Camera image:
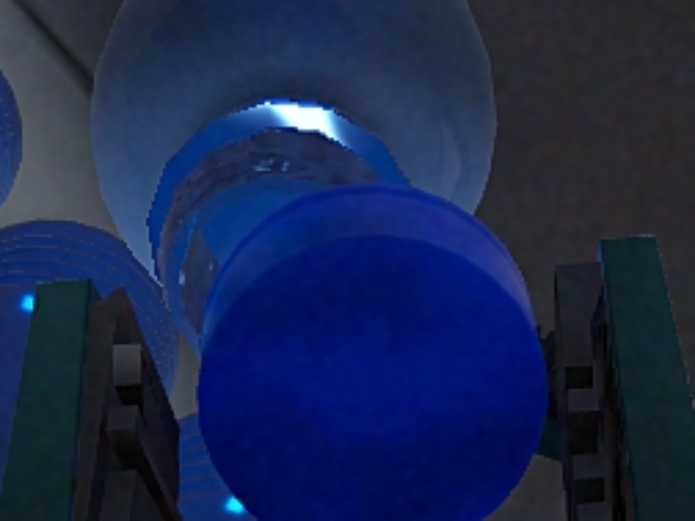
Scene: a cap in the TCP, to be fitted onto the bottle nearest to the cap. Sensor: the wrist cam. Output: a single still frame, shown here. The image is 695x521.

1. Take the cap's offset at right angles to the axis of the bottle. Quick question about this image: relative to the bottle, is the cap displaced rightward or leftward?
It's displaced rightward.
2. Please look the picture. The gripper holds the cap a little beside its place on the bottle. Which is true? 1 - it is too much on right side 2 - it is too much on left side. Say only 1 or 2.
1
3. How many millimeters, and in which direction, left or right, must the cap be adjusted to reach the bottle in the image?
8.6 mm, left
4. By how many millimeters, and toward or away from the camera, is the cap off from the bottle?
6.5 mm toward the camera.
